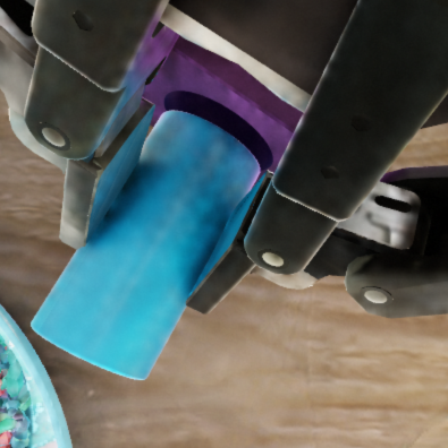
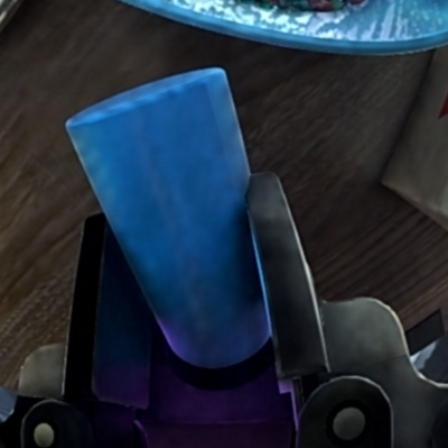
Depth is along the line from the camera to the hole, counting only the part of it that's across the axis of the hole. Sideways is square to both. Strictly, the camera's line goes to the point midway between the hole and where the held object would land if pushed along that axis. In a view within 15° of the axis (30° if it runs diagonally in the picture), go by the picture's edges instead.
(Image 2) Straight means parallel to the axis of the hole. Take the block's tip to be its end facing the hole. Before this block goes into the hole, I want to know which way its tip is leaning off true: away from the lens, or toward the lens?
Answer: Toward the lens

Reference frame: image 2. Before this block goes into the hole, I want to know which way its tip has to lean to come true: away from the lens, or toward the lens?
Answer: Away from the lens

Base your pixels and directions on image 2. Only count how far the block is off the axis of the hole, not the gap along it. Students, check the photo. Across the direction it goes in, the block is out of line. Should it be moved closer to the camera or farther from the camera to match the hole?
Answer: Closer

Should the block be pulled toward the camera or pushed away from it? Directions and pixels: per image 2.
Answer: pulled

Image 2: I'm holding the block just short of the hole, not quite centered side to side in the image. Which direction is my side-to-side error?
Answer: Rightward.

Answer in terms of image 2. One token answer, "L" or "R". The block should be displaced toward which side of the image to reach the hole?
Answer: L

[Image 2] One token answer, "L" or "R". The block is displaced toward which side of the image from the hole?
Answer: R
